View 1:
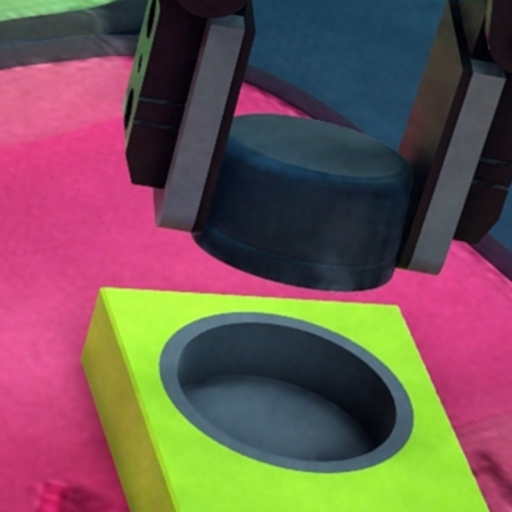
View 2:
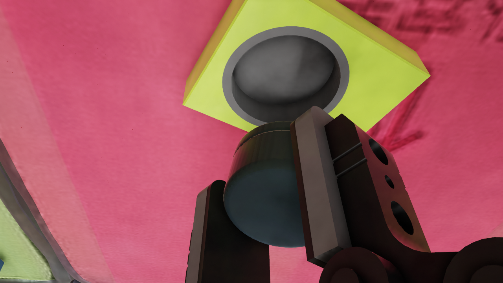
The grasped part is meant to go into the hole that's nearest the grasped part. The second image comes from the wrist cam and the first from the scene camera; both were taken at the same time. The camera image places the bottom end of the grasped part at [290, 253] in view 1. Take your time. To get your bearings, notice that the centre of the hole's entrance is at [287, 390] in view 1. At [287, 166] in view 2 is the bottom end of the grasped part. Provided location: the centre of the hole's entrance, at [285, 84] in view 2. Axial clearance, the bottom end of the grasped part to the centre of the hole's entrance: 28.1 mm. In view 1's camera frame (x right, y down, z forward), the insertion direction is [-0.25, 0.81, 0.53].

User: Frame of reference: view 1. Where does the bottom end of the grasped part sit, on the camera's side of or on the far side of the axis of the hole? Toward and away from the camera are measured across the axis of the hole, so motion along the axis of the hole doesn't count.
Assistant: Camera's side
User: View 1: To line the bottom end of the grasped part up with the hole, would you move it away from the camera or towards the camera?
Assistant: Away
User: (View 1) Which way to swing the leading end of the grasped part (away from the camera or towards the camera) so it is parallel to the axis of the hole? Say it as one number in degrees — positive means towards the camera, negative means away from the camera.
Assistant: -14
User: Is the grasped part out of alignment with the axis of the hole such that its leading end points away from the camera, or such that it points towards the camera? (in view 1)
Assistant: Towards
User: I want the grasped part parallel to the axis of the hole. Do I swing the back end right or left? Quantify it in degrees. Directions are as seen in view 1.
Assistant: Right, 3°
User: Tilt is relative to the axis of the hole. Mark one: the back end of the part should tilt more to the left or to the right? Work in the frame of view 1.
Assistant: right
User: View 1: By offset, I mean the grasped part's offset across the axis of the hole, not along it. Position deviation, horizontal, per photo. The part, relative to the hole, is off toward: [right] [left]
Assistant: Left
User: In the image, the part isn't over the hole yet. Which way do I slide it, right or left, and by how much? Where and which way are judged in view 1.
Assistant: Right, 5.6 mm
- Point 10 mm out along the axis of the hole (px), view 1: [302, 339]
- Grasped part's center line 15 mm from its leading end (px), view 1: [312, 161]
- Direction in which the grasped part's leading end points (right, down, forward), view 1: [-0.22, 0.93, 0.30]
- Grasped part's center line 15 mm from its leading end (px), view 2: [282, 203]
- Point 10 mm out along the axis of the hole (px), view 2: [288, 104]
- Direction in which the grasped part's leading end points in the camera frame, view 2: [0.17, -0.58, 0.79]
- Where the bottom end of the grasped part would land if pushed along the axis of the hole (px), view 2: [280, 103]
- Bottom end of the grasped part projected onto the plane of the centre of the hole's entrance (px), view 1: [246, 400]
